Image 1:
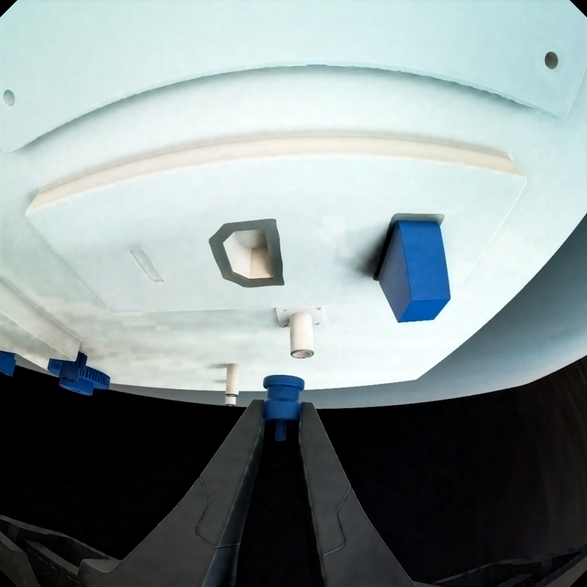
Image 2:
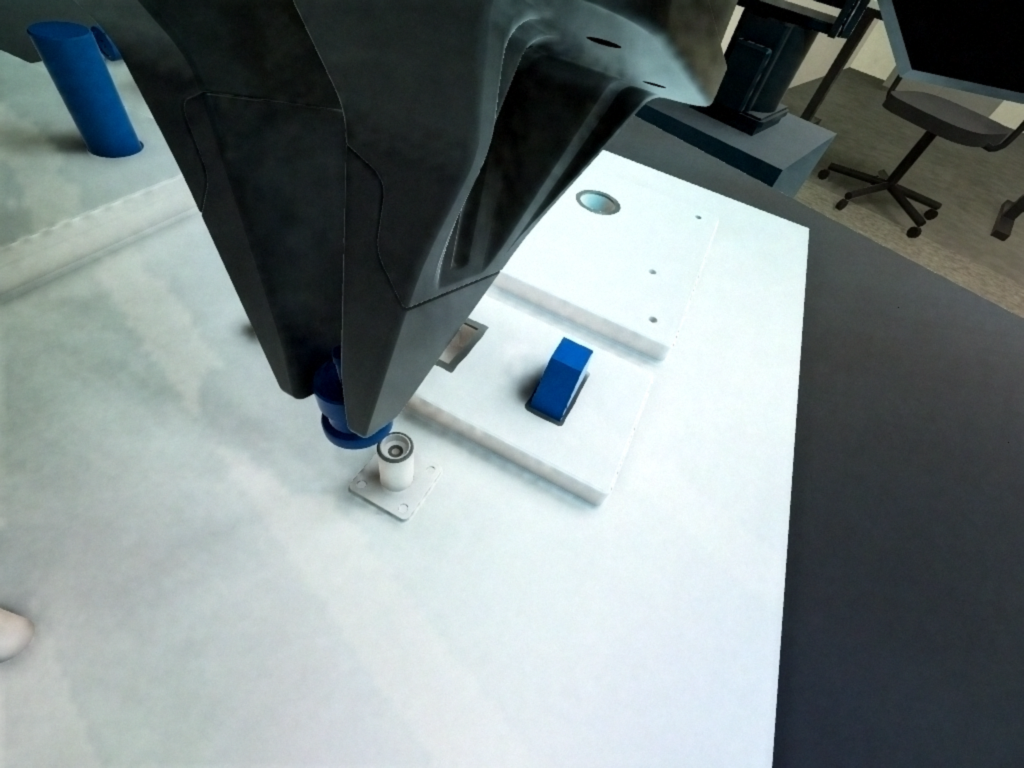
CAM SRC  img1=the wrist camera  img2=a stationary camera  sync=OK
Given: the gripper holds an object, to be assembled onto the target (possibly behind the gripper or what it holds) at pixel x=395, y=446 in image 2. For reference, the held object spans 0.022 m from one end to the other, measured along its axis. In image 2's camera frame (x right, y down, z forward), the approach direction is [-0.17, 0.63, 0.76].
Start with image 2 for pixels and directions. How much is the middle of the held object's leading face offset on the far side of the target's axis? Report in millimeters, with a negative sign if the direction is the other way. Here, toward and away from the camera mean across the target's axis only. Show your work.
Image 2: leading end at (359, 423), target at (395, 446)
Image 1: leading end at (284, 379), target at (302, 354)
Let g be the gap along the axis, d the offset away from image 2's camera, and s the offset to the right in image 2
s ≈ -7.2 mm
In image 2 it looks 5.6 mm out along the axis: 0.52 g + 0.85 d + 0.05 s = 5.6
In image 1 it looks 8.6 mm out along the axis: 0.94 g - 0.25 d - 0.22 s = 8.6
Solving: g = 8.0 mm, d = 2.1 mm
=> 2.1

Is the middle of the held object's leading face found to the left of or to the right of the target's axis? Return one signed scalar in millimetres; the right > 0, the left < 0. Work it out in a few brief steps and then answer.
Leading end at (359, 423), target at (395, 446)
Gap along the axis ≈ 8.0 mm
Pushed straight on, it lands at (362, 442)
Its miss has a component of 32.6 px to the left
Scale that way ≈ 4.5 px/mm
Offset = 32.6 / 4.5 = 7.2 mm
=> -7.2
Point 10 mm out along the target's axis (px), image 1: (303, 382)
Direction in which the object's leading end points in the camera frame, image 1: [0.05, -0.85, 0.53]
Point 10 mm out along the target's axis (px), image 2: (394, 421)
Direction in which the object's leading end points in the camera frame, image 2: [-0.10, 0.67, 0.74]
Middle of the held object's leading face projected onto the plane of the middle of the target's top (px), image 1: (283, 358)
